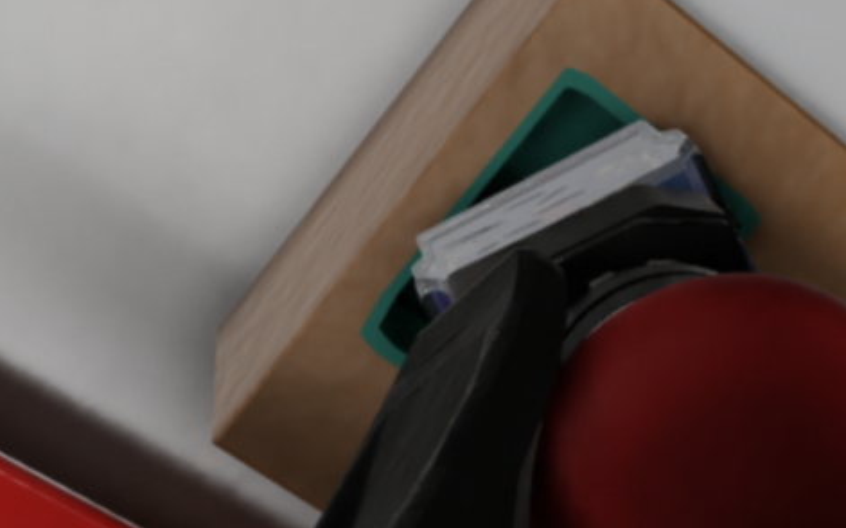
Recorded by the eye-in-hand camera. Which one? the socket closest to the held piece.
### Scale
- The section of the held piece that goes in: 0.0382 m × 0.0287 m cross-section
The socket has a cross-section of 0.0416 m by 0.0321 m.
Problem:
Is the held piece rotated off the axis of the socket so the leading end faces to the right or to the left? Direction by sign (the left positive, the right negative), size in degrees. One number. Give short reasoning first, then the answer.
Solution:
Leading end at (575, 268)
50 mm back along its center line: (670, 402)
If it were straight, that would be at (671, 403)
The difference has a component of 0.4 px to the left
At about 9.56 px/mm, that's 0.4 / 9.56 = 0.0 mm
Its rear end leans asin(0.0 / 50) = 0° that way
Final answer: 0
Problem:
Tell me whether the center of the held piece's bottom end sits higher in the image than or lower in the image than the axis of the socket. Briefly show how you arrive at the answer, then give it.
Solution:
Leading end at (575, 268), socket at (562, 274)
Gap along the axis ≈ 2.5 mm
Pushed straight in, it lands at (571, 263)
Its miss has a component of 10.4 px toward the top of the picture
Scale that way ≈ 7.24 px/mm
Offset = 10.4 / 7.24 = 1.4 mm
Final answer: higher
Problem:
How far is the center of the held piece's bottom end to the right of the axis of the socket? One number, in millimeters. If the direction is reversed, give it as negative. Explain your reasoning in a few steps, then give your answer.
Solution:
Leading end at (575, 268), socket at (562, 274)
Gap along the axis ≈ 2.5 mm
Pushed straight in, it lands at (571, 263)
Its miss has a component of 9.1 px to the right
Scale that way ≈ 7.42 px/mm
Offset = 9.1 / 7.42 = 1.2 mm
Final answer: 1.2
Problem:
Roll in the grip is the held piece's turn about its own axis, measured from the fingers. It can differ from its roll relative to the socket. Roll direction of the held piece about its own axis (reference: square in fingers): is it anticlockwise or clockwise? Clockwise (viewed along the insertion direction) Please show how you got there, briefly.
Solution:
Across its leading end, its midline runs from (462, 327) to (686, 209)
Square in the fingers, that would run from (509, 373) to (642, 161)
So it's rolled about 32° clockwise
Final answer: clockwise
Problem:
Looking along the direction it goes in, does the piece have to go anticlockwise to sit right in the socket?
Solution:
Yes
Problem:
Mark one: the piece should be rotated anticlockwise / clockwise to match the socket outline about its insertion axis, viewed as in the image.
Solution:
anticlockwise
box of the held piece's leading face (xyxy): [413, 117, 728, 415]
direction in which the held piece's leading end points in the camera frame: [-0.22, -0.24, 0.95]
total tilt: 0 degrees
